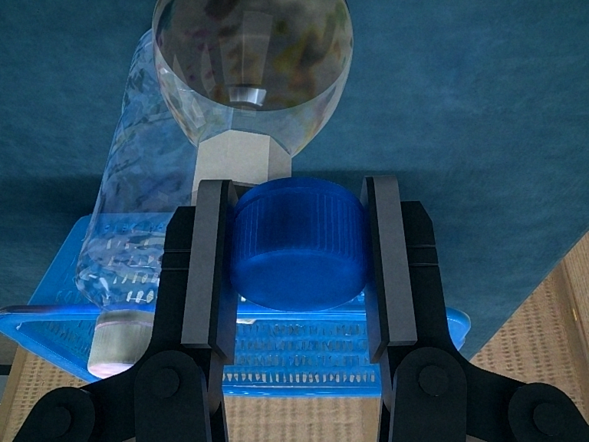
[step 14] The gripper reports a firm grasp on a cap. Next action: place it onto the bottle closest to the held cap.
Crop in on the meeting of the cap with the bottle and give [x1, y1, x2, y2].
[110, 40, 440, 370]
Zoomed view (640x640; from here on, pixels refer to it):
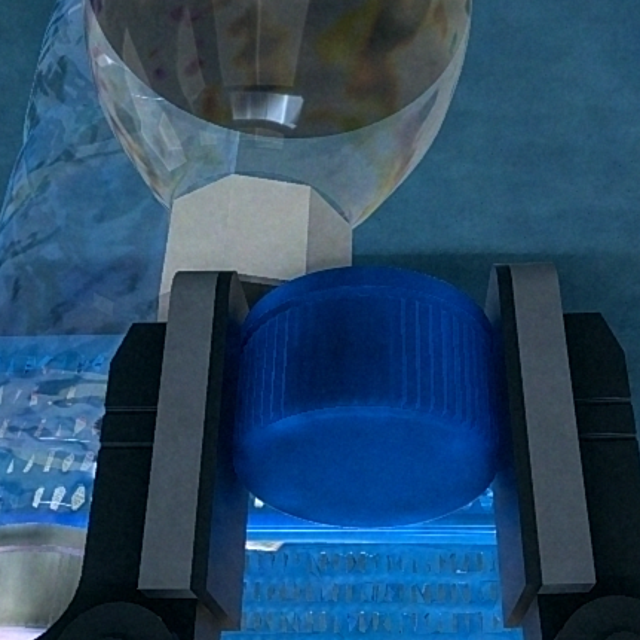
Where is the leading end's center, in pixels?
(366, 345)
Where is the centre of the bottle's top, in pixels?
(251, 328)
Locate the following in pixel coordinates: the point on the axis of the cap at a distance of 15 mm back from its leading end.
(365, 454)
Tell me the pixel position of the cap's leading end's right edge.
(491, 351)
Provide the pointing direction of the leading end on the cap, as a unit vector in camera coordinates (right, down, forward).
[0.01, -0.82, 0.57]
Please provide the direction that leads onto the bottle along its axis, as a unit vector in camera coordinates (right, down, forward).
[0.02, -0.86, 0.51]
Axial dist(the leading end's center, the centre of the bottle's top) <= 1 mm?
No
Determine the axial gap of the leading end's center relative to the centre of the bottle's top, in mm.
4 mm
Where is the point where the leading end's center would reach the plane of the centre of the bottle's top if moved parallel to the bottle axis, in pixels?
(367, 316)
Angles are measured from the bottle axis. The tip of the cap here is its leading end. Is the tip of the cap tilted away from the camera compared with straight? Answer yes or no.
yes
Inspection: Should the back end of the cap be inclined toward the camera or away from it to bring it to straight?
The back end should be inclined 4.3° away from the camera.
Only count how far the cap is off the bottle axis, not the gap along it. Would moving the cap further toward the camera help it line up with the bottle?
No
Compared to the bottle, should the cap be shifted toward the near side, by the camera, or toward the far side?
Toward the far side, 4 mm.
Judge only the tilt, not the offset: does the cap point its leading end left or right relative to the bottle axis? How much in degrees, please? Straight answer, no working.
0.0°
